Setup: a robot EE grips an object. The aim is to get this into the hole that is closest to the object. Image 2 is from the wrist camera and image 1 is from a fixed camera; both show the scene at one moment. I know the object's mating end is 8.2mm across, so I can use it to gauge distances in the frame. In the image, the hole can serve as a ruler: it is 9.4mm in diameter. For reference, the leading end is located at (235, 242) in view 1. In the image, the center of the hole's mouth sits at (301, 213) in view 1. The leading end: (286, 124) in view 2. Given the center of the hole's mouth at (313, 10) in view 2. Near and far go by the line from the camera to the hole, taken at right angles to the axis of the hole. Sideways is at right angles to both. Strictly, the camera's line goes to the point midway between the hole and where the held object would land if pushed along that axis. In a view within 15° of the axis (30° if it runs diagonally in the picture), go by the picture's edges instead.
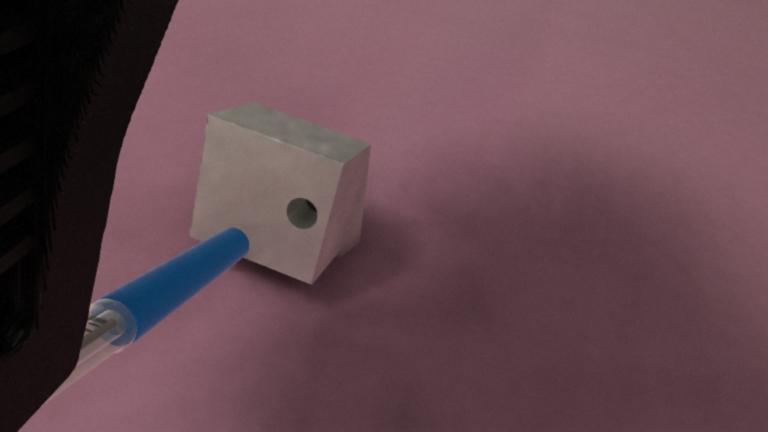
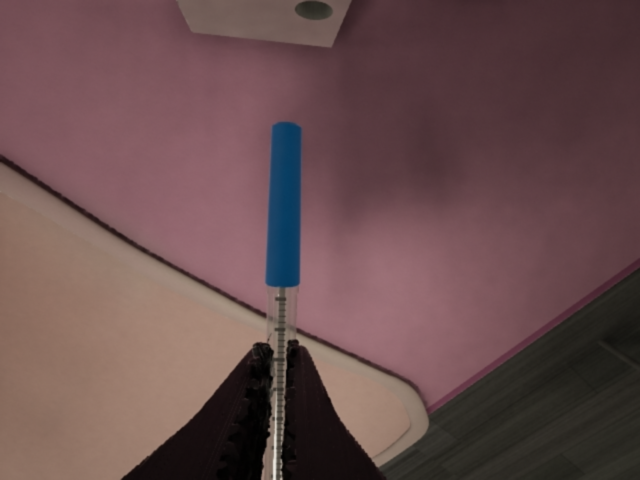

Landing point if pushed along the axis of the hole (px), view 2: (291, 7)
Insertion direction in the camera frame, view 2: [0.05, -0.99, -0.13]

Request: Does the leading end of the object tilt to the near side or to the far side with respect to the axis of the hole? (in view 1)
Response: Far side

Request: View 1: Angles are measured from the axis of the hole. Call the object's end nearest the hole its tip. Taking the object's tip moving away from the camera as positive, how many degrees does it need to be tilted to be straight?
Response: -3°

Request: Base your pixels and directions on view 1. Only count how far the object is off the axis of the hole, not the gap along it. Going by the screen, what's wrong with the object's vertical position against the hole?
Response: It's high

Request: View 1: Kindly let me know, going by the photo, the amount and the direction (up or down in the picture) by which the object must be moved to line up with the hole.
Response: Down, 5 mm
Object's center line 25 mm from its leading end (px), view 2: (284, 223)

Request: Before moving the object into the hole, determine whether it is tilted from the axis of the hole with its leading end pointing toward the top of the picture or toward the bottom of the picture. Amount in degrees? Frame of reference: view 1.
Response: 2° down
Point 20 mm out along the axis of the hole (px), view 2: (310, 95)
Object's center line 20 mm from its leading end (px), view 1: (187, 273)

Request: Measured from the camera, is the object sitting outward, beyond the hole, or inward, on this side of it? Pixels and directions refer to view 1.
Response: Outward
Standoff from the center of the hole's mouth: 28 mm
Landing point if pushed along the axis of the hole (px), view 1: (284, 206)
